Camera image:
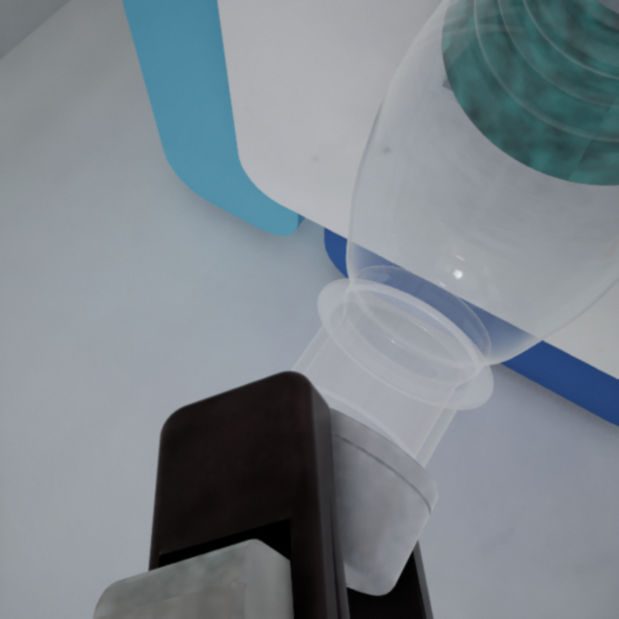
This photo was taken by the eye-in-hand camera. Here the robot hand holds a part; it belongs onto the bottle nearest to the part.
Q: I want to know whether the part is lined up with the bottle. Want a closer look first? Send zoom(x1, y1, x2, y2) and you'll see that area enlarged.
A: zoom(200, 270, 500, 570)
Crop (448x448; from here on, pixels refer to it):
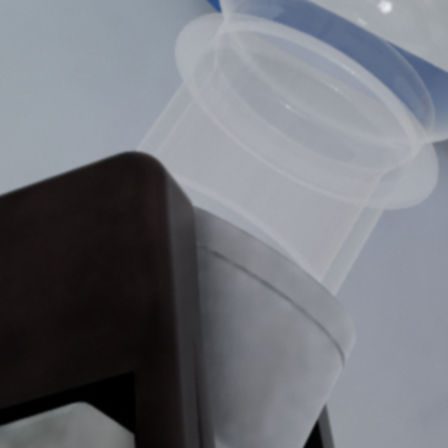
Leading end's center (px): (208, 266)
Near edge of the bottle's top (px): (241, 208)
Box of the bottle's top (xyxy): [117, 165, 330, 316]
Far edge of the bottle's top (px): (201, 271)
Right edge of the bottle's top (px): (325, 312)
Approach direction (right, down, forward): [0.54, -0.74, 0.40]
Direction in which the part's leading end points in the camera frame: [0.46, -0.79, 0.40]
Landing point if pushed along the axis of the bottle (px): (221, 245)
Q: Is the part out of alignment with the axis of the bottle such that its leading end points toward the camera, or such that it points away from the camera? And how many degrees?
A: 0 degrees
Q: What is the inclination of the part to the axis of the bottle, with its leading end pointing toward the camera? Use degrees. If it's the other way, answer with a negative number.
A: 0
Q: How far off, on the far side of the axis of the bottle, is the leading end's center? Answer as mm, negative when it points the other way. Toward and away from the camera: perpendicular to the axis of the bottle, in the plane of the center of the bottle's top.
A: 0.3
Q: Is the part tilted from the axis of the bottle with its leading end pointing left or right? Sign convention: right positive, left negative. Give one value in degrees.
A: -5
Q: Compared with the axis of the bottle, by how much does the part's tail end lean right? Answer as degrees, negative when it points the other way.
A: 5
